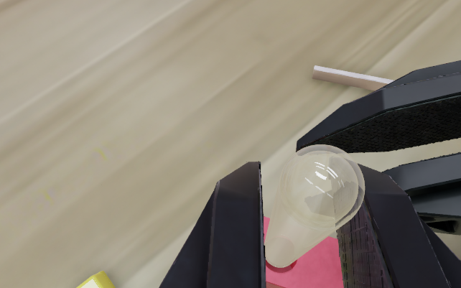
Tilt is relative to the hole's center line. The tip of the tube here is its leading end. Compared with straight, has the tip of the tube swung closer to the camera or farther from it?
farther
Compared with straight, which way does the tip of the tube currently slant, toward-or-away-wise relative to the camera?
Away from the camera
